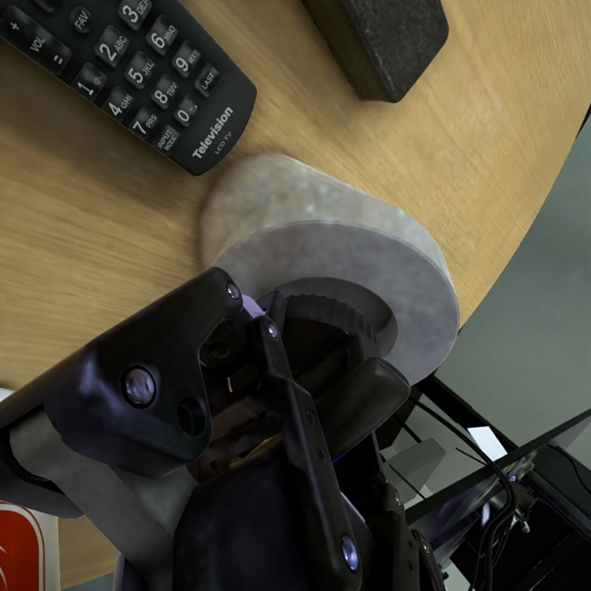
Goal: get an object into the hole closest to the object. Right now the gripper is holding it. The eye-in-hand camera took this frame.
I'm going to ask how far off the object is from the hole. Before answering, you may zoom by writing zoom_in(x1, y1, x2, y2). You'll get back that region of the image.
zoom_in(140, 190, 460, 510)
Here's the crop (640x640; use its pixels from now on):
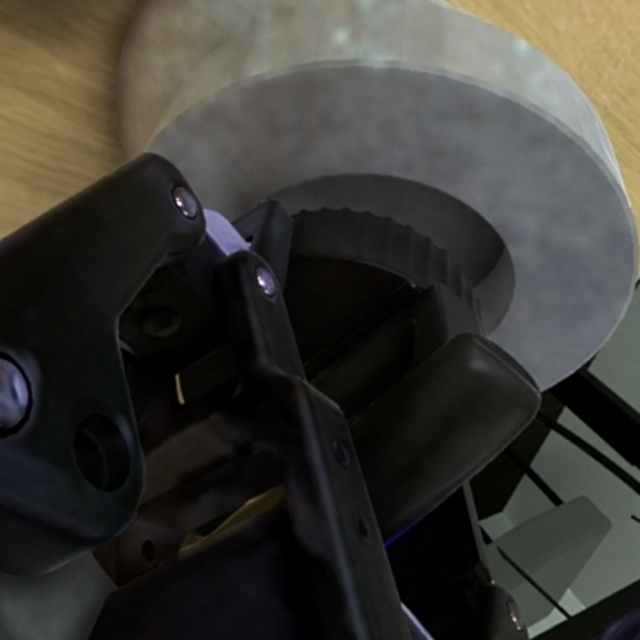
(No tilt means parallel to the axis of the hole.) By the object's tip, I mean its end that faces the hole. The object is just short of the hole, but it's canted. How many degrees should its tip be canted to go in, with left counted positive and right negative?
+2°
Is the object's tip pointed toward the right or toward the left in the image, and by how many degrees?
Toward the right, 2°
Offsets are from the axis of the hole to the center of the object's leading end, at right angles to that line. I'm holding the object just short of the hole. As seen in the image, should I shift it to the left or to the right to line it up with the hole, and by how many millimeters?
To the right, 5.0 mm
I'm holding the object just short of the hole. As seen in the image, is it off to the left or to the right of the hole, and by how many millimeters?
To the left, 5.0 mm
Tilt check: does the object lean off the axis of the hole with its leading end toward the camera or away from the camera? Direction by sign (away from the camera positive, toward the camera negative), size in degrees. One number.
16
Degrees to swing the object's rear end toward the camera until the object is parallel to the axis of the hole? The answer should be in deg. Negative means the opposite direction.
-16
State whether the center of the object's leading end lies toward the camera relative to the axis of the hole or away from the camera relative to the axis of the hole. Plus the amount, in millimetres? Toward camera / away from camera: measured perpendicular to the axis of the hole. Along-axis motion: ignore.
away, 8.1 mm
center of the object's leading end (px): (340, 335)
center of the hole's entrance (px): (366, 285)
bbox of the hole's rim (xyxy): [226, 174, 515, 371]
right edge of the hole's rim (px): (511, 303)
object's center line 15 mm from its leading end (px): (332, 374)
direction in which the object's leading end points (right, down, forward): [0.16, -0.42, 0.89]
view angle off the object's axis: 36°
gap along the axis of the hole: 9.7 mm
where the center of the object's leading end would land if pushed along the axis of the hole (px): (344, 304)
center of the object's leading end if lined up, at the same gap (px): (363, 316)
